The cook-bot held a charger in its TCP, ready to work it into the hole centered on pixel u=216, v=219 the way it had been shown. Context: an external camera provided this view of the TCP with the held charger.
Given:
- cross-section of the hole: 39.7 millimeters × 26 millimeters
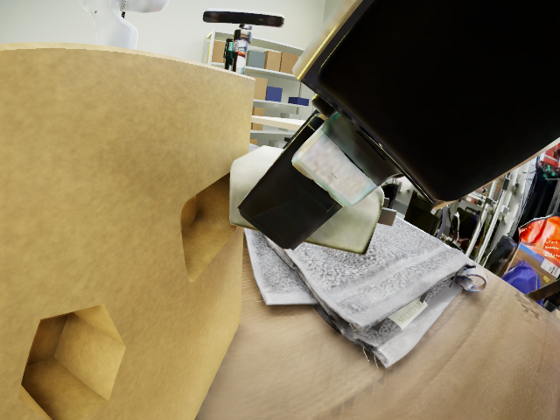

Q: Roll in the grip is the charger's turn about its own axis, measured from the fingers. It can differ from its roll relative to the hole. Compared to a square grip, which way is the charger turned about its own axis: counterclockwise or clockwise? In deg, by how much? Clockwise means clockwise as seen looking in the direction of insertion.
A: 7° clockwise

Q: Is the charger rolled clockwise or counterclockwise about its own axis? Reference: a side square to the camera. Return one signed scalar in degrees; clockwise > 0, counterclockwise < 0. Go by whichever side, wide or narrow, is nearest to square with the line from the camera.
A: -20

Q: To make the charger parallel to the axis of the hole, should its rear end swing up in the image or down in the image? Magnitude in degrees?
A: 1° up

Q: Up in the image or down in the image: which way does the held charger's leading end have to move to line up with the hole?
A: Down

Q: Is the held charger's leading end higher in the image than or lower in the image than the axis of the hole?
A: Higher

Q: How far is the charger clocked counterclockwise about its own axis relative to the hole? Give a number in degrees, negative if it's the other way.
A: 0

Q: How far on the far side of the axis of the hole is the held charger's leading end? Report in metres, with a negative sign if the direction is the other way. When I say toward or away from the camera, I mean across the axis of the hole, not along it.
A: +0.0208

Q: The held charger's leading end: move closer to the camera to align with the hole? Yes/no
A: Yes

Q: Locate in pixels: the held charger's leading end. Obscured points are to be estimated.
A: (245, 181)

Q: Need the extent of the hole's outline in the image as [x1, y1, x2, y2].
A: [179, 164, 241, 290]

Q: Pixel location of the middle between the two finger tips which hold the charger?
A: (279, 196)

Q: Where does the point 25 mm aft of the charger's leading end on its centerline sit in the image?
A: (308, 193)

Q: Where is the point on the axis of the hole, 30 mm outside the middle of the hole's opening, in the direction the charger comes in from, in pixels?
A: (312, 240)

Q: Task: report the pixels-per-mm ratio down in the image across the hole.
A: 3.2

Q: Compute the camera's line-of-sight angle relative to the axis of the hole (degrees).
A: 68

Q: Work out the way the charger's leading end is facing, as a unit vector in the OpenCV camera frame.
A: [-0.97, -0.21, 0.14]

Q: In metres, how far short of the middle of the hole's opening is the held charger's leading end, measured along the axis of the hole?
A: 0.0002 m

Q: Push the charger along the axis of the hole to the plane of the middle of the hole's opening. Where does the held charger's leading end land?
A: (244, 180)
